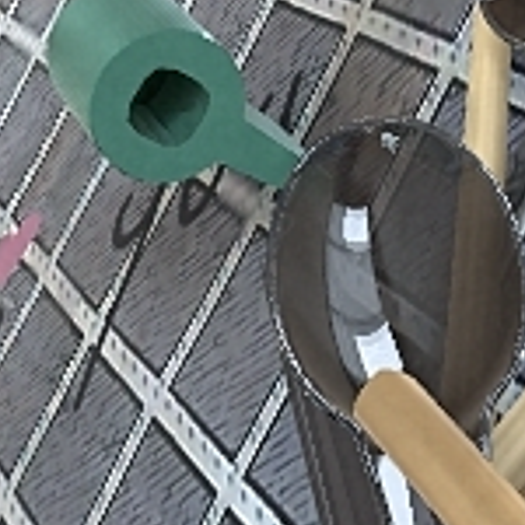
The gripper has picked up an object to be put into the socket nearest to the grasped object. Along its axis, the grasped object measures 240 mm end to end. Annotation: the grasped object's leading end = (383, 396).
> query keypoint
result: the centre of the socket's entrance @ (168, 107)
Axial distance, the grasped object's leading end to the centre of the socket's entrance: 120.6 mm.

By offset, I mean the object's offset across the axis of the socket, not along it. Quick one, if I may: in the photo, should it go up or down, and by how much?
Down, 1.9 mm

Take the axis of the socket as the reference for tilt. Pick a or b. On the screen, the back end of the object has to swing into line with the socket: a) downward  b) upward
b

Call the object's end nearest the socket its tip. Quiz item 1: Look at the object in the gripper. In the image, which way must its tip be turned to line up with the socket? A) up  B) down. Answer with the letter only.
B

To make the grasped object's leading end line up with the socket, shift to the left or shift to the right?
Right

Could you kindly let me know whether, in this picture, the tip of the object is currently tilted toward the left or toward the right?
The tip is tilted toward the left.

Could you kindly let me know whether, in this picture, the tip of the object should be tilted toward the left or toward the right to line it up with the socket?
The tip should be tilted toward the right.

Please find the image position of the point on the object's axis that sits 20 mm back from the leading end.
(458, 482)

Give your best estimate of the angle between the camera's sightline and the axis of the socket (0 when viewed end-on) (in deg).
22.1 degrees

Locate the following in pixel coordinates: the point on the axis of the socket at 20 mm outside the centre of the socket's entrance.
(199, 142)

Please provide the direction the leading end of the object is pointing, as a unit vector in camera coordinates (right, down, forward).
[-0.43, -0.33, 0.84]

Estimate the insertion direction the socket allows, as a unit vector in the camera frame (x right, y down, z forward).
[-0.37, -0.28, 0.88]

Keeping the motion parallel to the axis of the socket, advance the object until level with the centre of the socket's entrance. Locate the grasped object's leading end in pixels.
(136, 100)

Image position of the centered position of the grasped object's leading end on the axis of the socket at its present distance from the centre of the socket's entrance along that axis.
(427, 403)

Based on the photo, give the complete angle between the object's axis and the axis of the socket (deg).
4.9 degrees
